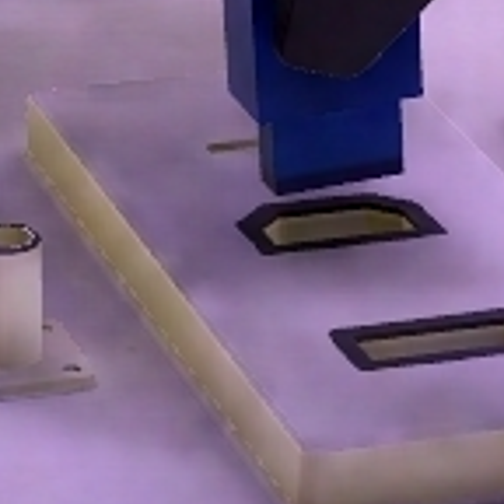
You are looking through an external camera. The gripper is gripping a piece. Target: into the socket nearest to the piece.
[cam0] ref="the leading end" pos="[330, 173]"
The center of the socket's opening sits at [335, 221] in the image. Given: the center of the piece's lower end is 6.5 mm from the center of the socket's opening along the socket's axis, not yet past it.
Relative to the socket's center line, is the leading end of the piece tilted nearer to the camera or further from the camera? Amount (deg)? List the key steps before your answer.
If it were straight, the piece would be seen about 68° from end-on
It's seen about 67° from end-on
Its back end leans 68 - 67 = 1° nearer to the camera, so its leading end points further from the camera
=> further, 1 deg
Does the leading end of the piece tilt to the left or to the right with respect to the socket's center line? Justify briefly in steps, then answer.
Leading end at [330, 173]
10 mm back along its center line: [325, 97]
If it were straight, that would be at [330, 96]
The difference has a component of 5.3 px to the left
At about 8.34 px/mm, that's 5.3 / 8.34 = 0.6 mm
Its back end leans asin(0.6 / 10) = 3° that way, so its leading end points to the right
=> right
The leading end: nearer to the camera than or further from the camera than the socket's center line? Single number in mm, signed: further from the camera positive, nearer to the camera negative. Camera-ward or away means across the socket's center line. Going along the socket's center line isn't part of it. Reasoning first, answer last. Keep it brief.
Leading end at [330, 173], socket at [335, 221]
Gap along the axis ≈ 6.5 mm
Pushed straight in, it lands at [329, 223]
Its miss has a component of 1.5 px nearer to the camera
Scale that way ≈ 3.12 px/mm
Offset = 1.5 / 3.12 = 0.5 mm
=> -0.5
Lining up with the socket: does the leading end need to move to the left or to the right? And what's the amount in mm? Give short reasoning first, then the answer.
Leading end at [330, 173], socket at [335, 221]
Gap along the axis ≈ 6.5 mm
Pushed straight in, it lands at [329, 223]
Its miss has a component of 6.0 px to the left
Scale that way ≈ 8.24 px/mm
Offset = 6.0 / 8.24 = 0.7 mm
=> right, 0.7 mm
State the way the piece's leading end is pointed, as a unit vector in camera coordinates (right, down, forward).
[0.08, 0.92, 0.38]
